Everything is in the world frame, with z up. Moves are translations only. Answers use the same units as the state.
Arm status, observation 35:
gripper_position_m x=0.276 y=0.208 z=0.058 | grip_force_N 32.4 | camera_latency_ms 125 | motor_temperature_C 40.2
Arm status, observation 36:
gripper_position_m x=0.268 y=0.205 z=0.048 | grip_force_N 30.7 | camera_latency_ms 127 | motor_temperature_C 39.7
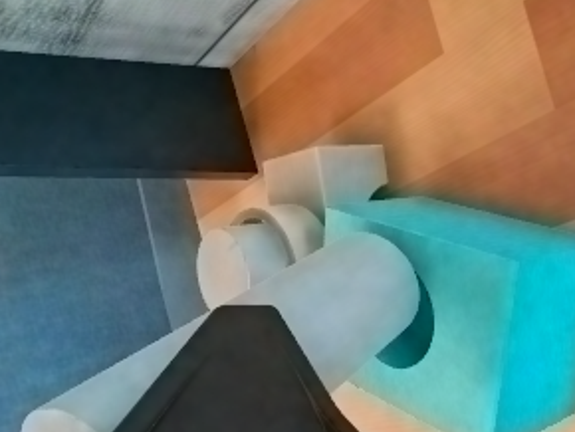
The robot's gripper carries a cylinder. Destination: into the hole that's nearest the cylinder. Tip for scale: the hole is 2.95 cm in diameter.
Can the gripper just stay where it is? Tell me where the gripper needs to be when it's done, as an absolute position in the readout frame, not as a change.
x=0.268 y=0.205 z=0.048
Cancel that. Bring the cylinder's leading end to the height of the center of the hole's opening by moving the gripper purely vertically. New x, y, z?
x=0.268 y=0.205 z=0.043
